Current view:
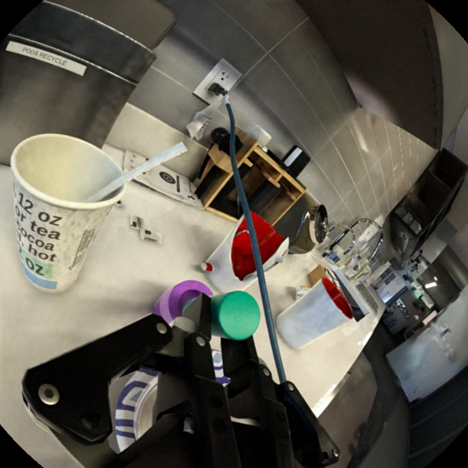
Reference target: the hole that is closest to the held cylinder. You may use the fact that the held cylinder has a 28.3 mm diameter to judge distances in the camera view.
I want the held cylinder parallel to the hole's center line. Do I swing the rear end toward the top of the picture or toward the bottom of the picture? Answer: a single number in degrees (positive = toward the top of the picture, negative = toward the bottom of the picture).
1.4

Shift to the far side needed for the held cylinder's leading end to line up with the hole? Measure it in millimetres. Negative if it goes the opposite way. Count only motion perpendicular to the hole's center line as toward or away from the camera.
5

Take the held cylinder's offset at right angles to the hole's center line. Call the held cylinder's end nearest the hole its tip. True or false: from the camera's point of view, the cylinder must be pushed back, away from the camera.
True

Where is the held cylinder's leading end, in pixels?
(198, 315)

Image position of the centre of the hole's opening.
(193, 305)

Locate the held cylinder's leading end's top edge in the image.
(196, 297)

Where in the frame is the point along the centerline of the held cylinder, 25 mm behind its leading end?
(212, 315)

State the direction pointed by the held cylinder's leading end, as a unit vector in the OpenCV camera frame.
[-0.53, 0.33, 0.78]

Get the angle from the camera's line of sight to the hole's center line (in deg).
21.2

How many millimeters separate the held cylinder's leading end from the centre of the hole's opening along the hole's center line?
Unclear from this far: about 17 to 37 mm. A closer look would help.

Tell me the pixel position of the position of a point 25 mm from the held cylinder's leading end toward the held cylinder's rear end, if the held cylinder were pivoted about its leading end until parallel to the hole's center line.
(212, 314)

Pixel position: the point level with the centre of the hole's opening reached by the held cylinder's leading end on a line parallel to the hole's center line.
(189, 315)

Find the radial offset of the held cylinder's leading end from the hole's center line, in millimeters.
10
